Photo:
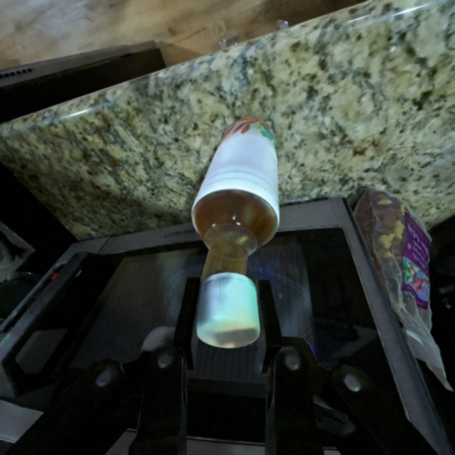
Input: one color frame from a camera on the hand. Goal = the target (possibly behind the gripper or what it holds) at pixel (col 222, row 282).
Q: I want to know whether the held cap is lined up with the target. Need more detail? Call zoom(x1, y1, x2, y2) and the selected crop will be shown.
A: zoom(170, 240, 300, 370)
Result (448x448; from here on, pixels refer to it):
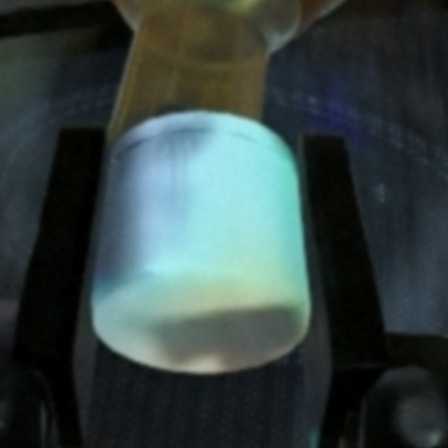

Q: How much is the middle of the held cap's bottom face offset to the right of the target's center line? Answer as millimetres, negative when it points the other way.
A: 4.1

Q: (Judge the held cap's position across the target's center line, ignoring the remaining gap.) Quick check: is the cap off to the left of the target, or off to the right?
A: It's off to the right.

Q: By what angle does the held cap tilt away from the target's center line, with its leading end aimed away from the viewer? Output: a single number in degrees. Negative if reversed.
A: 5

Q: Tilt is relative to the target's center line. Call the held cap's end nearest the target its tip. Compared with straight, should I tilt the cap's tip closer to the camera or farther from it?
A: Closer to the camera.

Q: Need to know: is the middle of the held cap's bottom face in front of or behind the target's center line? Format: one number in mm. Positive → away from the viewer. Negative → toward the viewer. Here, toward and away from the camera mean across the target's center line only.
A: -1.0

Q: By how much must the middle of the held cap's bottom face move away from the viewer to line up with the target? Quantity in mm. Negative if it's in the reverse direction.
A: 1.0

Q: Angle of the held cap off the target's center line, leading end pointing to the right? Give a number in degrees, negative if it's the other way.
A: -6
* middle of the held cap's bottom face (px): (201, 172)
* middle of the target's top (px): (180, 145)
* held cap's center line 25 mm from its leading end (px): (198, 334)
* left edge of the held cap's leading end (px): (105, 165)
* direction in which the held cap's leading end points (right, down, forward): [0.02, -0.64, 0.77]
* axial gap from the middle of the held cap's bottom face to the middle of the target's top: 4.9 mm
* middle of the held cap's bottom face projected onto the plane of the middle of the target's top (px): (205, 146)
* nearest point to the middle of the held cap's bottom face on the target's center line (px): (175, 171)
